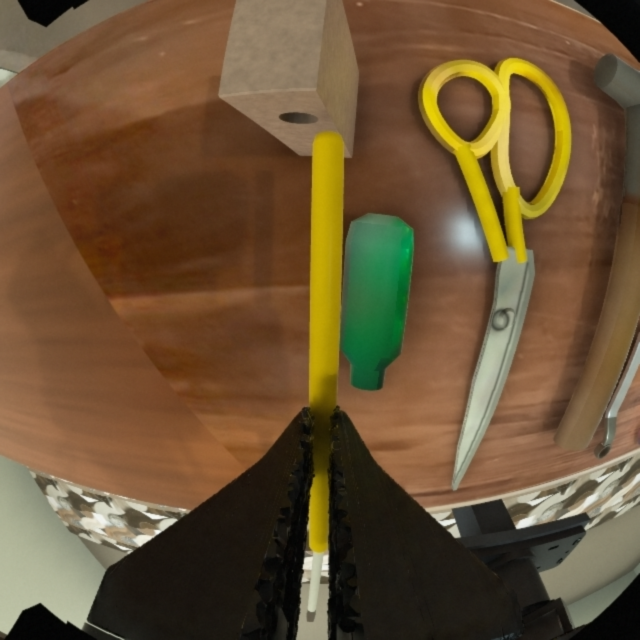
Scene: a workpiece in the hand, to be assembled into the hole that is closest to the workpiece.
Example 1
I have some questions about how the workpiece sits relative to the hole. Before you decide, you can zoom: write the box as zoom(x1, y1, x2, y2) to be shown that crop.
zoom(250, 80, 410, 240)
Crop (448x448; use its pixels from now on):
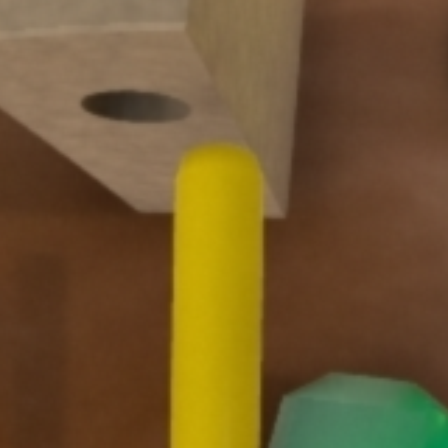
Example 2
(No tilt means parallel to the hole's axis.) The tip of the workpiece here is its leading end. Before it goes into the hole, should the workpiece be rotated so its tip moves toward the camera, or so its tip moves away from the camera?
It should be rotated so its tip moves toward the camera.
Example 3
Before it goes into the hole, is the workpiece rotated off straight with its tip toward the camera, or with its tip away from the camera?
It's rotated with its tip away from the camera.
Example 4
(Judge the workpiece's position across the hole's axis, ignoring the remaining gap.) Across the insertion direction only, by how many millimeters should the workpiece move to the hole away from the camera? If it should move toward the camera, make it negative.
+7 mm
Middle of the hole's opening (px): (136, 107)
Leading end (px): (220, 149)
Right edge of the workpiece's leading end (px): (259, 152)
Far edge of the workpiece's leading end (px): (217, 161)
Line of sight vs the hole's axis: 72°
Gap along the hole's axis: 6 mm
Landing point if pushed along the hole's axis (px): (225, 93)
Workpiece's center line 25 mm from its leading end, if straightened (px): (197, 409)
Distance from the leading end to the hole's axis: 11 mm
